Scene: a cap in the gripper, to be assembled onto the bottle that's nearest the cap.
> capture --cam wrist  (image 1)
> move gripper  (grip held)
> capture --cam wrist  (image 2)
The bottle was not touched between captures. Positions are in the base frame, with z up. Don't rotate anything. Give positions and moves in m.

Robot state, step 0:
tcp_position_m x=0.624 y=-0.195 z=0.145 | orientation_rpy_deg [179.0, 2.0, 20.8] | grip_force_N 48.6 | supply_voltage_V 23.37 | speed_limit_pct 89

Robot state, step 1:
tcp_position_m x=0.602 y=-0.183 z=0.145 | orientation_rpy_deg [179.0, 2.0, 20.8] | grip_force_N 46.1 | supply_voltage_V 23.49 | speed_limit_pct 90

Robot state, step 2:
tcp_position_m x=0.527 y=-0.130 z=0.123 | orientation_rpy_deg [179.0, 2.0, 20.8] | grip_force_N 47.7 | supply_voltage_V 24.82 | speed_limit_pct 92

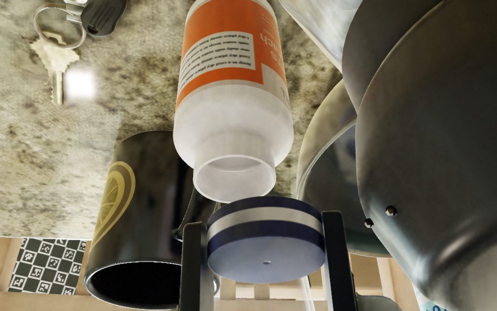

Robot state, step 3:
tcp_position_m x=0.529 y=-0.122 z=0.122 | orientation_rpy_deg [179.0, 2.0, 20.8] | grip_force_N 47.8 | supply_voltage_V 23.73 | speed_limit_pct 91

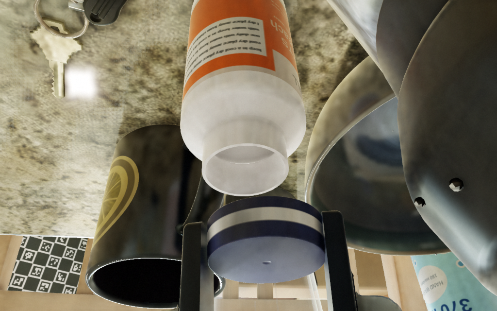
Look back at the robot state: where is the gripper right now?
x=0.529 y=-0.122 z=0.122

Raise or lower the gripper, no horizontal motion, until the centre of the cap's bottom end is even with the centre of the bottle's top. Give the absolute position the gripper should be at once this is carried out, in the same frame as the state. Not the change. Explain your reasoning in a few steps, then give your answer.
Now at x=0.529 y=-0.122 z=0.122
Move by x=0.000 y=0.000 z=-0.018
x: 0.529 + 0.000 = 0.529
y: -0.122 + 0.000 = -0.122
z: 0.122 - 0.018 = 0.104
=> x=0.529 y=-0.122 z=0.104

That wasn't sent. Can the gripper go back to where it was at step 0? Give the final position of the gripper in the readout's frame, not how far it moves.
x=0.624 y=-0.195 z=0.145

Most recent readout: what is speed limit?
91%
